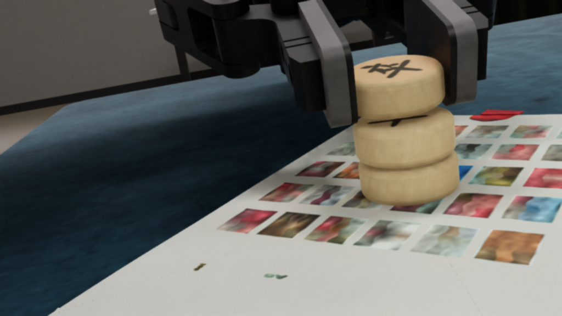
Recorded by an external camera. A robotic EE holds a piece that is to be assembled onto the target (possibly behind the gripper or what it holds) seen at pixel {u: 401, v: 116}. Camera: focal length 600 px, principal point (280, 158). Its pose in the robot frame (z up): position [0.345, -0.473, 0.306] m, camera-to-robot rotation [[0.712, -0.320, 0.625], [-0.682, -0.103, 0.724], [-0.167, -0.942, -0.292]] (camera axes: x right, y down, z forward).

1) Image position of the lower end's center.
(395, 103)
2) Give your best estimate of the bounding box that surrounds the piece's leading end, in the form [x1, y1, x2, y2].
[346, 87, 445, 121]
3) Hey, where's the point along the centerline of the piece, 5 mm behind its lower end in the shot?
(393, 85)
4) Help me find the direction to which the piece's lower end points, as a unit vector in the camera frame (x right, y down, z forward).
[0.17, 0.91, 0.38]
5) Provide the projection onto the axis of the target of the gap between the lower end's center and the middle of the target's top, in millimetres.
3 mm
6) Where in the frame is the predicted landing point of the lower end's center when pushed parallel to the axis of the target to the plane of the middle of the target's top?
(396, 113)
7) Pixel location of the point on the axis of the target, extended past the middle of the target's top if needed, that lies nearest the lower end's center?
(400, 106)
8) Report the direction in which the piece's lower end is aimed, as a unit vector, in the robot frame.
[0.07, 0.07, -1.00]
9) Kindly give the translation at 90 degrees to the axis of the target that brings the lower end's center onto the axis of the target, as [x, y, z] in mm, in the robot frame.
[-2.2, -3.2, 0.0]
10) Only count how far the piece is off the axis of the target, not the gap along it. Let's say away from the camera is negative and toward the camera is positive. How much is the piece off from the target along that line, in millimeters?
-4 mm
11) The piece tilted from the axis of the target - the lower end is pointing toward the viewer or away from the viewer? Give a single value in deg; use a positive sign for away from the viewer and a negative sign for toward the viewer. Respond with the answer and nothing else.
6
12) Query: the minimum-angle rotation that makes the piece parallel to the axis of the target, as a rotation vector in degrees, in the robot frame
[-4, 4, 0]
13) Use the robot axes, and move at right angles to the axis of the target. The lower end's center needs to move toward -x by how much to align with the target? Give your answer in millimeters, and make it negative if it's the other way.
2
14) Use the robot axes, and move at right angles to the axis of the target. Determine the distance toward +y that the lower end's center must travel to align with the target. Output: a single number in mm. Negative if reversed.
-3
